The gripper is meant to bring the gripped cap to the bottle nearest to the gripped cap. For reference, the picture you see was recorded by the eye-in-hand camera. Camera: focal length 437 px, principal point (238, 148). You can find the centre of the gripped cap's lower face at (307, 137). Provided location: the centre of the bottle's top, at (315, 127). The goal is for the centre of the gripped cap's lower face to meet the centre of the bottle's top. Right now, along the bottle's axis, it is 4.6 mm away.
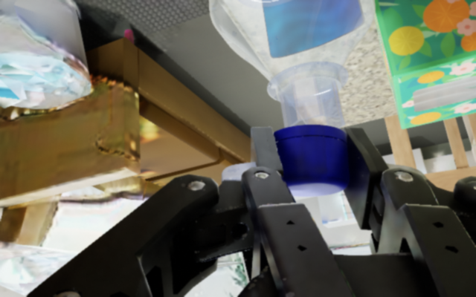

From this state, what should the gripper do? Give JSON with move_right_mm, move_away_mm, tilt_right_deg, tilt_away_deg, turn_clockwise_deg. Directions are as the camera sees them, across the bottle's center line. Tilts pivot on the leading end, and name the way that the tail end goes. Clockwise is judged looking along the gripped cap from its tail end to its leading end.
{"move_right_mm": 3.8, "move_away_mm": 2.5, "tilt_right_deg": 7, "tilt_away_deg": -1, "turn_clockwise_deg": 0}

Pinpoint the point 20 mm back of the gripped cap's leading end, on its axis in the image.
(309, 189)

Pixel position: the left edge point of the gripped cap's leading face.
(269, 140)

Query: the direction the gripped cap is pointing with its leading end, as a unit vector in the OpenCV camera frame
[0.01, -0.95, 0.30]

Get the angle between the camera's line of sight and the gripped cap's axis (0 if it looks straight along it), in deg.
71.3°

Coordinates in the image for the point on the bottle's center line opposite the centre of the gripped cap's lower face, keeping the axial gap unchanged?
(317, 138)

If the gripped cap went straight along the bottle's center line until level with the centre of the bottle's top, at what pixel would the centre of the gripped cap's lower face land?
(305, 126)
